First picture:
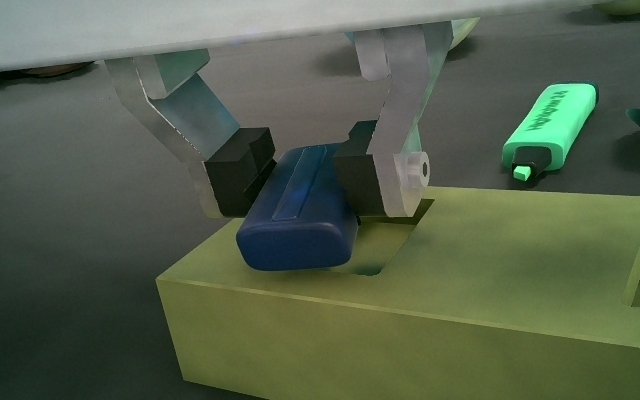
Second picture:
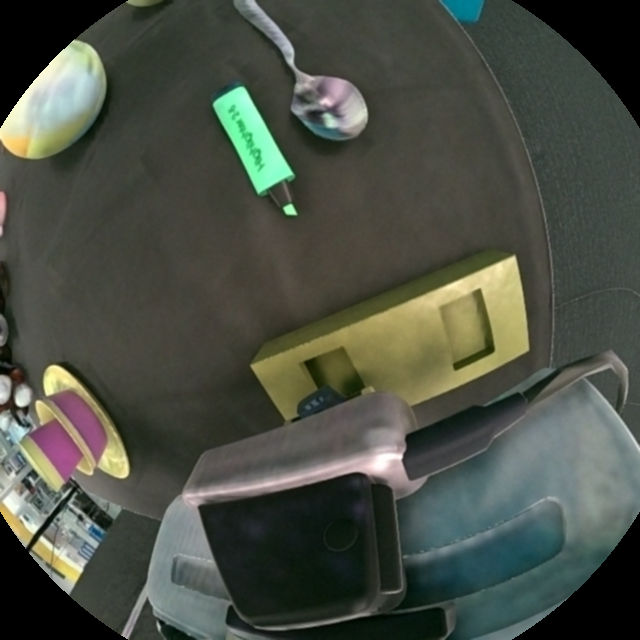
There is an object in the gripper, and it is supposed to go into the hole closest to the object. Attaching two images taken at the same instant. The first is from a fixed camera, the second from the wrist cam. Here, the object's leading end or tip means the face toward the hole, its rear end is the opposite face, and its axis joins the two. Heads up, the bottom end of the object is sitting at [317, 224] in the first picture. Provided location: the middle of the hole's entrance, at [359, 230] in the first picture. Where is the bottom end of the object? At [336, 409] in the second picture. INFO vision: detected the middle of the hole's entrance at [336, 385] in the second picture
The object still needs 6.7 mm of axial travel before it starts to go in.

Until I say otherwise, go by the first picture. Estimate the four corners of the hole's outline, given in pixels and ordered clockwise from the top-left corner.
[268, 264], [345, 194], [441, 199], [376, 276]
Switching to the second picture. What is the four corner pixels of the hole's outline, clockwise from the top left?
[296, 363], [345, 344], [373, 403], [328, 418]
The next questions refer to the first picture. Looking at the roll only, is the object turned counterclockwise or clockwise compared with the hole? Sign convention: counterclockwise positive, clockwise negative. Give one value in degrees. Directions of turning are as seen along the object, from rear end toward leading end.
15
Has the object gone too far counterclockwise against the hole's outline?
Yes
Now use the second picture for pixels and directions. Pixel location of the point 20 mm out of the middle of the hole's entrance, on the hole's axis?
[335, 407]
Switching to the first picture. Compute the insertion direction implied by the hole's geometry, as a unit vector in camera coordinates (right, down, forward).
[0.16, 0.91, 0.38]
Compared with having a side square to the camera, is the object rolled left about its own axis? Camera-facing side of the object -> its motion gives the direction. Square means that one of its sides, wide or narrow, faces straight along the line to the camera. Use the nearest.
yes
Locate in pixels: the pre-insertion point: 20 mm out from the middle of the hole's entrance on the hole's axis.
[347, 157]
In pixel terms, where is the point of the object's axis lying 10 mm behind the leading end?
[307, 189]
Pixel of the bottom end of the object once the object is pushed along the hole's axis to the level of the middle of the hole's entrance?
[321, 248]
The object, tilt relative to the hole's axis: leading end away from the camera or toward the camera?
away
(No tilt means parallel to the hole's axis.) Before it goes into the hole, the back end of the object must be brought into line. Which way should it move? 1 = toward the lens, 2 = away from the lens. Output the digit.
2
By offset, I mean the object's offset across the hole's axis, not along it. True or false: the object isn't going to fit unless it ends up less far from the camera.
False
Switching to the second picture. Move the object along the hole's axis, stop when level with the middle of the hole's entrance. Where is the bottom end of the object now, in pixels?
[336, 402]
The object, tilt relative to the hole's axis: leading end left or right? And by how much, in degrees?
4 deg left
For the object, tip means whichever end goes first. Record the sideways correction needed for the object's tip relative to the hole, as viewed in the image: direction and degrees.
Right, 4°
